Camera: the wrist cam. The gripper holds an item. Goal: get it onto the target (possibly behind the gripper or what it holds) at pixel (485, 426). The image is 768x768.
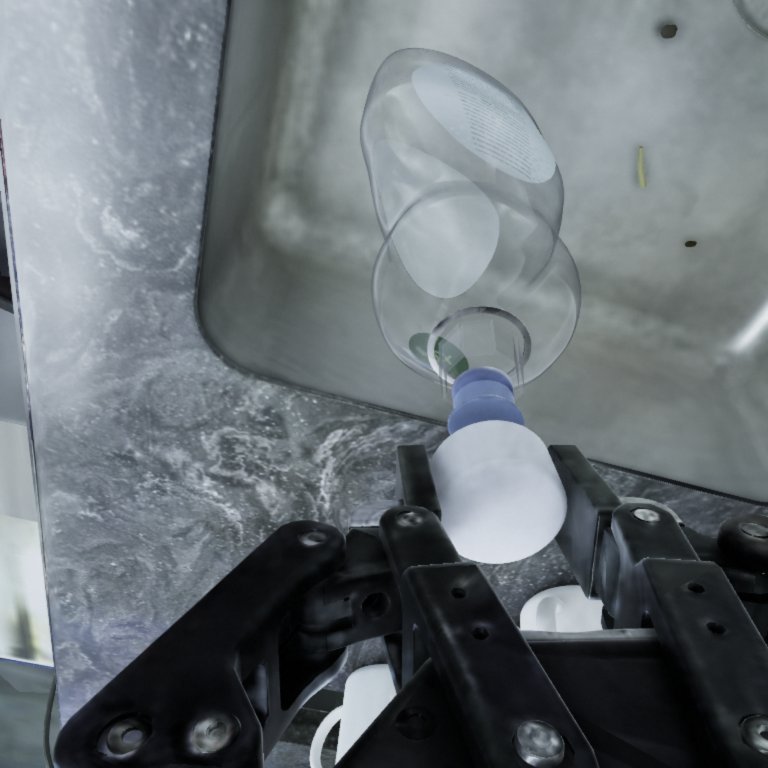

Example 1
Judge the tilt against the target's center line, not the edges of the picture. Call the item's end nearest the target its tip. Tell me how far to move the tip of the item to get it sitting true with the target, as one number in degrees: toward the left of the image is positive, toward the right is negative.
-7°

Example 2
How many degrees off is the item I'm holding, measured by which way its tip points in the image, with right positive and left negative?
-7°

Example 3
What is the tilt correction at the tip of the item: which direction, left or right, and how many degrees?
Right, 7°

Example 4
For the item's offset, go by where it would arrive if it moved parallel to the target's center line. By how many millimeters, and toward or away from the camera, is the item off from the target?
4.0 mm away from the camera.

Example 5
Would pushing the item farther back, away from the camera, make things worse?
Yes

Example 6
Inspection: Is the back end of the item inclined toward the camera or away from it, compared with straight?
The back end is inclined 13° toward the camera.
